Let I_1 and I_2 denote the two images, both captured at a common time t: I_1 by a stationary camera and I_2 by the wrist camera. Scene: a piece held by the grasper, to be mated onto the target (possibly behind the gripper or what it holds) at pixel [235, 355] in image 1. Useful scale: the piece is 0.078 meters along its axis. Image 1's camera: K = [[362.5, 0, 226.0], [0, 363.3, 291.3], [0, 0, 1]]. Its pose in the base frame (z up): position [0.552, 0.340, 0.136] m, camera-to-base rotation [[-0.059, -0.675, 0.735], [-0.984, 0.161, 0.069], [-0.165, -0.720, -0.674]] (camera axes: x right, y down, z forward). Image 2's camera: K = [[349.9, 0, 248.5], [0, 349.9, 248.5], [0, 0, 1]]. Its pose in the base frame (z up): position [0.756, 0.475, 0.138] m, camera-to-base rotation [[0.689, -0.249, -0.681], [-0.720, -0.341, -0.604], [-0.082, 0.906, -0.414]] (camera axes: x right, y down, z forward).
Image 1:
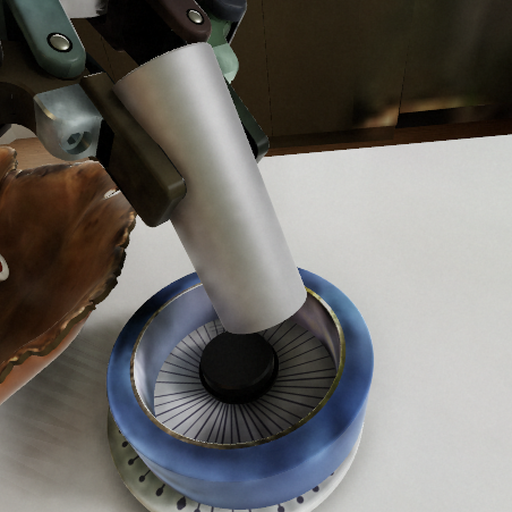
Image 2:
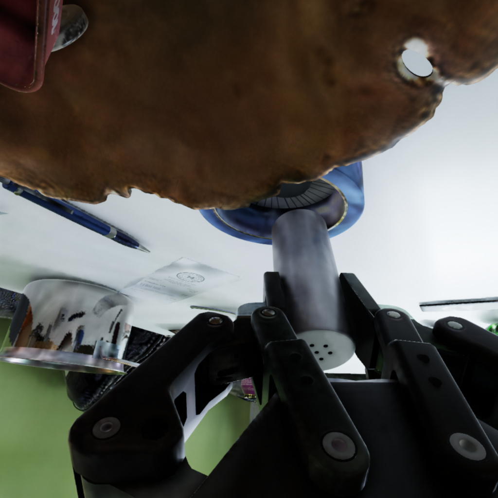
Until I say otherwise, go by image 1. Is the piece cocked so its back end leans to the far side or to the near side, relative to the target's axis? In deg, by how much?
21 deg to the far side

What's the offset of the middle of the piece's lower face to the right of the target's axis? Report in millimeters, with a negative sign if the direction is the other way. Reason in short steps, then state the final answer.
Leading end at (263, 307), target at (235, 355)
Gap along the axis ≈ 25.0 mm
Pushed straight on, it lands at (269, 350)
Its miss has a component of 34.0 px right
Scale that way ≈ 2.5 px/mm
Offset = 34.0 / 2.5 = 13.6 mm
Final answer: 13.6

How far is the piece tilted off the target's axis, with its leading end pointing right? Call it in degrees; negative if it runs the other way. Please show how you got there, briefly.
Leading end at (263, 307)
50 mm back along its center line: (202, 170)
If it were straight, that would be at (244, 173)
The difference has a component of 39.7 px left
At about 3.55 px/mm, that's 39.7 / 3.55 = 11.2 mm
Its back end leans asin(11.2 / 50) = 13° that way, so its leading end points right
Final answer: 13

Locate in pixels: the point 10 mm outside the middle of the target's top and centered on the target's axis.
(232, 339)

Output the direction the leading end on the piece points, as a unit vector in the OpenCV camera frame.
[0.40, 0.84, 0.35]

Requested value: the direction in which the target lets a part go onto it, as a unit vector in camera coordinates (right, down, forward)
[0.17, 0.72, 0.67]

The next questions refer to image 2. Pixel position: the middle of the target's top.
(285, 184)

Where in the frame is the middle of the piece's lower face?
(299, 231)

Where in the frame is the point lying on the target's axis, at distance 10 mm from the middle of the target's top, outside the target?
(284, 199)

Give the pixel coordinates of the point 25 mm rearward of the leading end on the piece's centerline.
(303, 261)

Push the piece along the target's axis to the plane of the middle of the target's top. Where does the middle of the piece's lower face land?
(299, 194)
